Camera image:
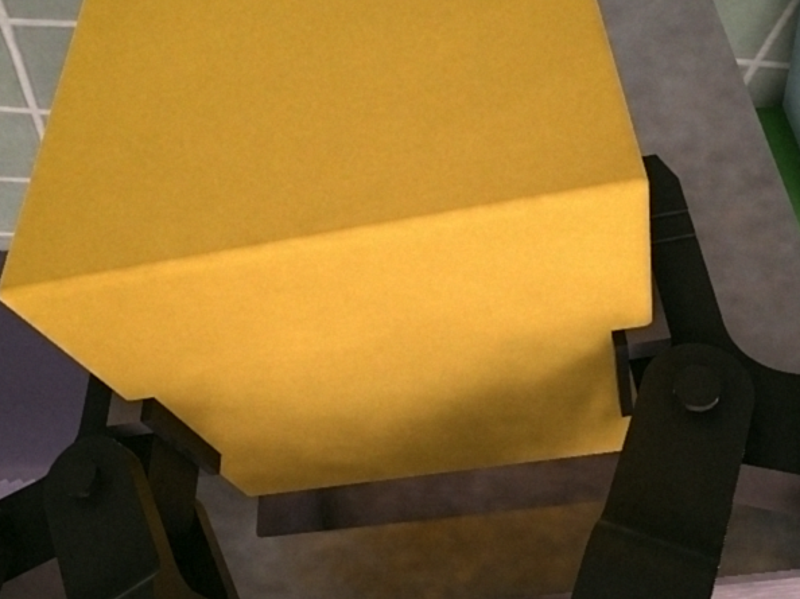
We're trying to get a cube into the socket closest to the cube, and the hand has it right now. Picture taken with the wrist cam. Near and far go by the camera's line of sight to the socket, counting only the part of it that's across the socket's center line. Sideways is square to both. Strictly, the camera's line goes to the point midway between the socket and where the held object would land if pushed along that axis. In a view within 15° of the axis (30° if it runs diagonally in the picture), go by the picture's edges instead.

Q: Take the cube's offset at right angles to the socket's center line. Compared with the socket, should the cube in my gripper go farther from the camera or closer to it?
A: It should go closer to the camera.
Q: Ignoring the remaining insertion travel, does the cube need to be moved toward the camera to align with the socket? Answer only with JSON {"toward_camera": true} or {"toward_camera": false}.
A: {"toward_camera": true}
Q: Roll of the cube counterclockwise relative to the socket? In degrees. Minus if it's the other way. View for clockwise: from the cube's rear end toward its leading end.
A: 1
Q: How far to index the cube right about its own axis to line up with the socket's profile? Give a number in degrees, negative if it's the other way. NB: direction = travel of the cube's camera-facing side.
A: -1
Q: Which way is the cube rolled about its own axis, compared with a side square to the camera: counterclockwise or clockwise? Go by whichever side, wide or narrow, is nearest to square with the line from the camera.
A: clockwise
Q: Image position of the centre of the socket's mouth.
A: (439, 328)
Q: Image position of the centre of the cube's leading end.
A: (428, 299)
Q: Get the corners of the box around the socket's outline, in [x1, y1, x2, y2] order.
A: [256, 145, 672, 544]
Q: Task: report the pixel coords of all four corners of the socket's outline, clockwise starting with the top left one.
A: (274, 218), (593, 145), (672, 492), (256, 544)
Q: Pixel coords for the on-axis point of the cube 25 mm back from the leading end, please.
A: (395, 224)
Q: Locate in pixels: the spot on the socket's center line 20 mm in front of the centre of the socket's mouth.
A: (409, 276)
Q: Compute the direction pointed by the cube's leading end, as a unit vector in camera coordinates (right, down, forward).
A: [0.26, 0.56, 0.79]
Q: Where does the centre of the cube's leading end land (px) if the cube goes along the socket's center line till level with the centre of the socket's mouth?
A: (434, 309)
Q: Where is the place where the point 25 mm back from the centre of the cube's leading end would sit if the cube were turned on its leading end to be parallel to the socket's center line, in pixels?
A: (387, 228)
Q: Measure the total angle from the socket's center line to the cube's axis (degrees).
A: 3
